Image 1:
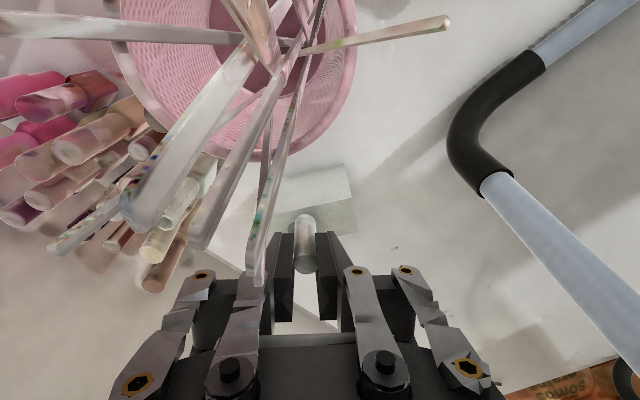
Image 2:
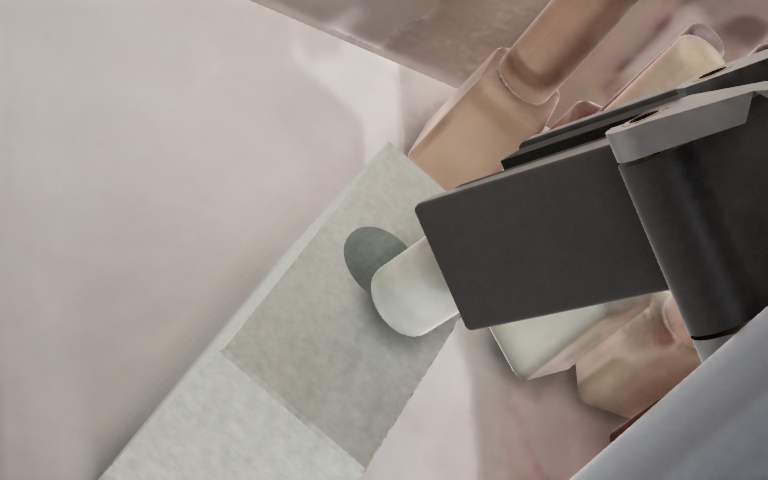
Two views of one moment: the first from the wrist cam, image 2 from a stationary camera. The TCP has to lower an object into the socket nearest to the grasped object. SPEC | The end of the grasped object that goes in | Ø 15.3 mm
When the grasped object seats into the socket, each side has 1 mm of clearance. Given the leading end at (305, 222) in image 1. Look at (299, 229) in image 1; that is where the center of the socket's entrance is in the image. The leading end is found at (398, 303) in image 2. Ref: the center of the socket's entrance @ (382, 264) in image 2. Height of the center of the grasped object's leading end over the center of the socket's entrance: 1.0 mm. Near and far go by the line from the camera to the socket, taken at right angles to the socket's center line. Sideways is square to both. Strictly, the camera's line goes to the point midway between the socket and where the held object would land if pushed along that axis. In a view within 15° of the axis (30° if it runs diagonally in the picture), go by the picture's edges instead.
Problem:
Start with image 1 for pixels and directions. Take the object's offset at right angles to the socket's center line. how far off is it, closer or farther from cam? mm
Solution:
closer, 8.3 mm

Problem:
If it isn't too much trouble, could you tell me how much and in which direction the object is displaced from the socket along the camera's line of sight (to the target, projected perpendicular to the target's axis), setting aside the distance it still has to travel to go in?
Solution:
8.3 mm toward the camera

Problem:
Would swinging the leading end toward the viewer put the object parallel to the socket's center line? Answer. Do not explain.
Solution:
yes

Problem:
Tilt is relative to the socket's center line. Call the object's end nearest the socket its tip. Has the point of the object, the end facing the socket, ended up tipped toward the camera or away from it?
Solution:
Away from it

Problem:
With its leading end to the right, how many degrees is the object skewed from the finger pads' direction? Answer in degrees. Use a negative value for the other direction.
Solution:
1

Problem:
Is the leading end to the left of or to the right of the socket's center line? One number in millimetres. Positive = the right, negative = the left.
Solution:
4.2
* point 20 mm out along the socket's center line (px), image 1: (298, 248)
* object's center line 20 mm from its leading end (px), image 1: (305, 238)
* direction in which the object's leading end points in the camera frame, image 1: [-0.04, -0.45, 0.89]
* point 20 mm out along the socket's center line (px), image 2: (440, 207)
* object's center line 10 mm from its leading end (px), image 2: (430, 281)
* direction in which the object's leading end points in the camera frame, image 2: [-0.59, 0.43, 0.68]
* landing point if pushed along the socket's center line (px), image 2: (395, 306)
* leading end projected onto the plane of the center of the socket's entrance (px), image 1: (305, 221)
